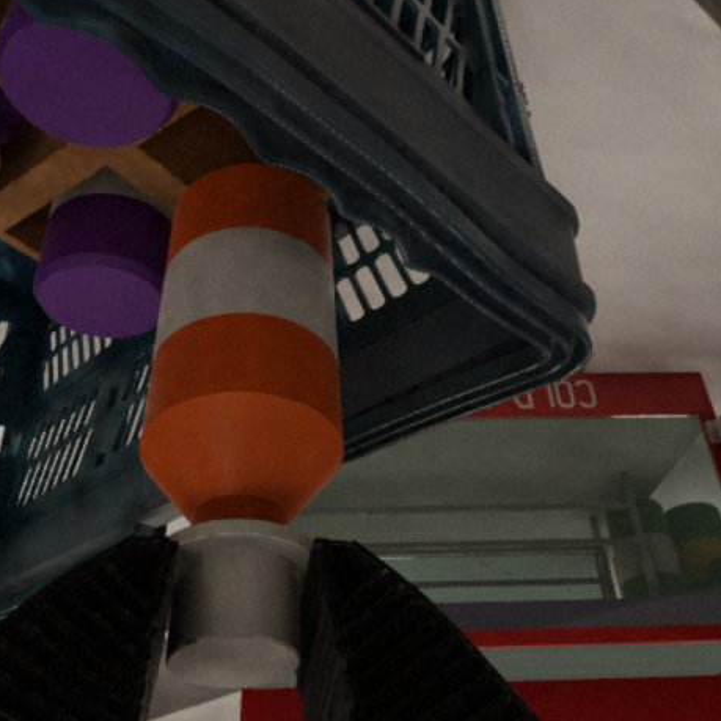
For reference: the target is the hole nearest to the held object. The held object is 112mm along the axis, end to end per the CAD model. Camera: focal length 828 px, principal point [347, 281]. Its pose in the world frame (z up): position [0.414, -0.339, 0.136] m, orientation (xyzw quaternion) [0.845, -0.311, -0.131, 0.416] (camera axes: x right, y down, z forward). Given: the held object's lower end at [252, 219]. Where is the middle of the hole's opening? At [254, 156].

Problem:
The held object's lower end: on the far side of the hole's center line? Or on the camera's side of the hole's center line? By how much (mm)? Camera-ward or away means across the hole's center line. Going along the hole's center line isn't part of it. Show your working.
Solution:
Leading end at [252, 219], hole at [254, 156]
Gap along the axis ≈ 27.4 mm
Pushed straight in, it lands at [256, 147]
Its miss has a component of 9.0 px towards the camera
Scale that way ≈ 2.63 px/mm
Offset = 9.0 / 2.63 = 3.4 mm
So: camera's side, 3.4 mm
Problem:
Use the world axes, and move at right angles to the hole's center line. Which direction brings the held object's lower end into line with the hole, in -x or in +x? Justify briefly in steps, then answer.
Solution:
Move right ≈ -0.3 mm, along [0.69, -0.72, 0.00]
Move away from the camera ≈ 3.4 mm, along [-0.72, -0.69, 0.00]
x: -0.3 × 0.69 + 3.4 × -0.72 = -2.7 mm
So: -x
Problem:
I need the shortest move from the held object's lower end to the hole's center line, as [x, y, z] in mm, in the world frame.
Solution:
[-2.7, -2.1, 0.0]
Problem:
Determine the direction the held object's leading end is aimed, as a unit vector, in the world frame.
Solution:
[-0.09, -0.08, -0.99]
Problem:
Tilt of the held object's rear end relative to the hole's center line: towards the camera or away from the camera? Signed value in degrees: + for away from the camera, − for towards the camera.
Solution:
-7
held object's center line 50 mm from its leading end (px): [246, 369]
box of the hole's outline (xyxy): [135, 61, 368, 233]
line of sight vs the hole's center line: 43°
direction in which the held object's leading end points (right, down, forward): [-0.05, -0.70, 0.71]
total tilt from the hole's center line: 7°
